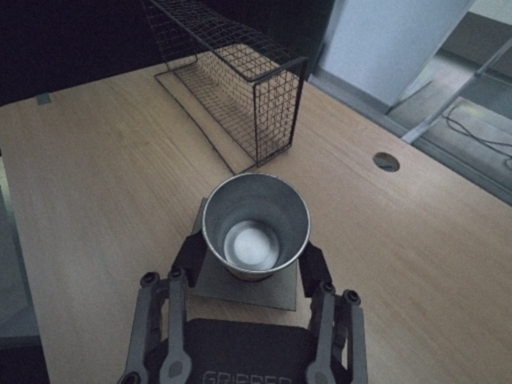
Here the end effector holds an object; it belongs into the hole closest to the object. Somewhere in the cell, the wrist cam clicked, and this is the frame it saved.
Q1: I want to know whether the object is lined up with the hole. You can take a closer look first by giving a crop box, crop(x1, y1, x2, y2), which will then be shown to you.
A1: crop(140, 170, 280, 310)
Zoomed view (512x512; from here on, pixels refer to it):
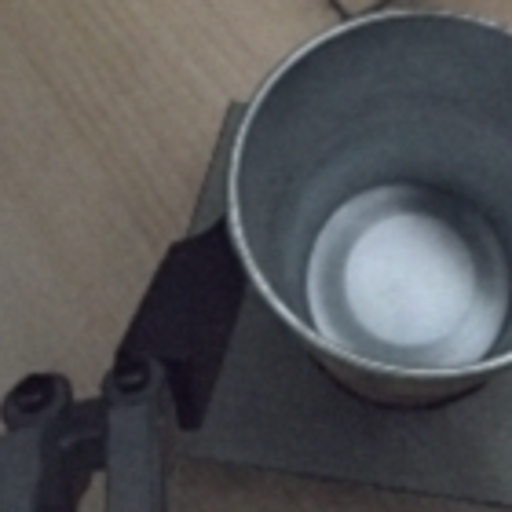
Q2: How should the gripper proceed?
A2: It's lined up and straight, so push it straight in.
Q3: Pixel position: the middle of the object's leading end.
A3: (409, 279)
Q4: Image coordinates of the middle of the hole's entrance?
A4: (410, 279)
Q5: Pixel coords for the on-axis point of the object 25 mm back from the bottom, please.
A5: (413, 254)
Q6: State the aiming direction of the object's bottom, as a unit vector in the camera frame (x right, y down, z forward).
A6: [-0.06, 0.52, 0.85]
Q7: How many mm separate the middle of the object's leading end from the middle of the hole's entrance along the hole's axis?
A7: Hard to tell from this far: roughly 0 to 6 mm. A closer look would settle it.
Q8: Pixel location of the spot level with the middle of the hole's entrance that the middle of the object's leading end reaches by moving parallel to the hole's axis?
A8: (409, 281)
